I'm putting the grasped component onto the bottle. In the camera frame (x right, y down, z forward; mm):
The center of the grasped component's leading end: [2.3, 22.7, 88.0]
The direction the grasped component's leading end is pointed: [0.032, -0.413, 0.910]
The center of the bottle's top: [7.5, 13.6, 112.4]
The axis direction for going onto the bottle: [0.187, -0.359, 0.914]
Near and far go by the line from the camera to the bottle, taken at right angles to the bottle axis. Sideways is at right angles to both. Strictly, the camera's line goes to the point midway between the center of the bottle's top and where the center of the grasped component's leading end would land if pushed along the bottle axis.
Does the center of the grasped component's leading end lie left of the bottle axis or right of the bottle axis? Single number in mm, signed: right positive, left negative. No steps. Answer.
-0.4
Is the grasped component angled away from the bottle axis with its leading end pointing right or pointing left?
Left
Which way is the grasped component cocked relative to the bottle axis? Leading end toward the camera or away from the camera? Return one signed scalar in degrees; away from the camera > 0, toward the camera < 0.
-1
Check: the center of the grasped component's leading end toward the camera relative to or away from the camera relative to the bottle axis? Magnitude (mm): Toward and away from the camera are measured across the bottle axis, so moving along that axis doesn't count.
Toward, 0.4 mm
